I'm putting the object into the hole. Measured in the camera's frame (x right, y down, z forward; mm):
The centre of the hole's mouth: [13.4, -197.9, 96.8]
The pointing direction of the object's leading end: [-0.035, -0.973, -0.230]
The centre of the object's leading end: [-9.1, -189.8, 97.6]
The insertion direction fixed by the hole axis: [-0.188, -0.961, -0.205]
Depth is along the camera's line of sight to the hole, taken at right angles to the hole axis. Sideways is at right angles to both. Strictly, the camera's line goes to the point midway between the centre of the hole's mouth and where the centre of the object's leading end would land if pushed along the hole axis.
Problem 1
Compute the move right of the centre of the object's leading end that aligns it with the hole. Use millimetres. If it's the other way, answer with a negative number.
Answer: +22.6
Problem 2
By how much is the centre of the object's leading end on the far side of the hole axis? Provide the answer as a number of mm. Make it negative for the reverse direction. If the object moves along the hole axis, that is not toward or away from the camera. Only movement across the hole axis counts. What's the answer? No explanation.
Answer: -6.6
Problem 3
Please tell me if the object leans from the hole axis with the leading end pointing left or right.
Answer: Right
